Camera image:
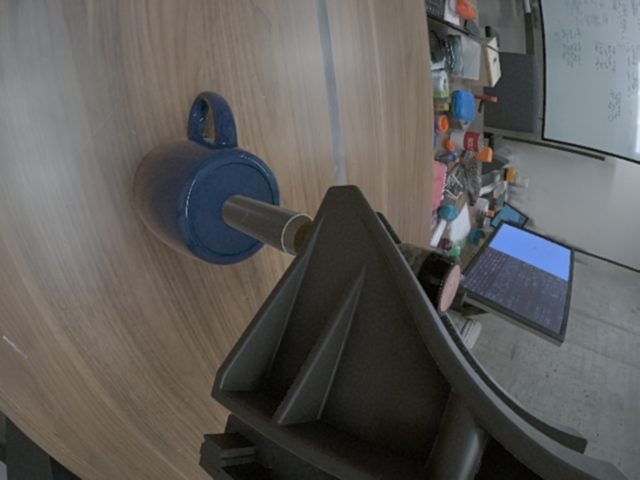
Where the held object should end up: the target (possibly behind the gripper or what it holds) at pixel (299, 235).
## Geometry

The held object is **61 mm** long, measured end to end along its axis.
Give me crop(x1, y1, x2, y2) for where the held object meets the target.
crop(230, 180, 330, 280)
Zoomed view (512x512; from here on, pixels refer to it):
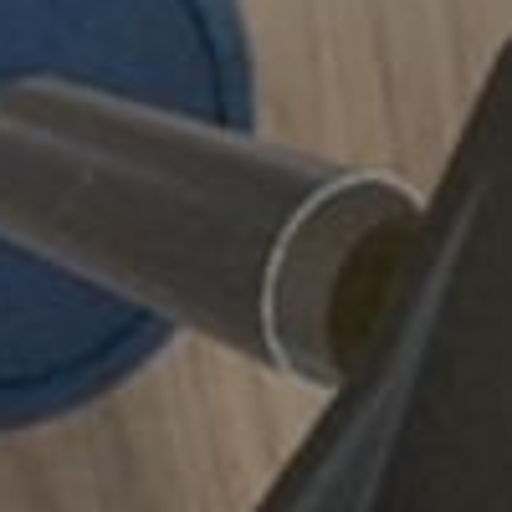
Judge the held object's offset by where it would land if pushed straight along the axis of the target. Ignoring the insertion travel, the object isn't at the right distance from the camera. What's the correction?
Move it farther from the camera.
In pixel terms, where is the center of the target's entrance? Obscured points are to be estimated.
(357, 286)
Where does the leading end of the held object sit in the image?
(398, 304)
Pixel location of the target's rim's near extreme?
(281, 256)
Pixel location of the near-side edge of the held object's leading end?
(330, 277)
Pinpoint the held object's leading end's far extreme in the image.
(460, 328)
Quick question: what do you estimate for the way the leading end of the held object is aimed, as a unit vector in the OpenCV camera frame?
[-0.71, -0.24, 0.66]
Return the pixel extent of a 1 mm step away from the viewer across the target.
8.7
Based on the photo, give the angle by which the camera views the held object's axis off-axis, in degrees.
46°
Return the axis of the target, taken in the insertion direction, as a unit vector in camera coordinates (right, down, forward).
[-0.69, -0.26, 0.67]
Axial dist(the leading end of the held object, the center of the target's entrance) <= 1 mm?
no
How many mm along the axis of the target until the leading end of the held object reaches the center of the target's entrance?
7.4 mm
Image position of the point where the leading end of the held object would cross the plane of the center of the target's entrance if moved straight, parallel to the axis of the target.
(338, 280)
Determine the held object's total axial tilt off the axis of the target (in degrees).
2°
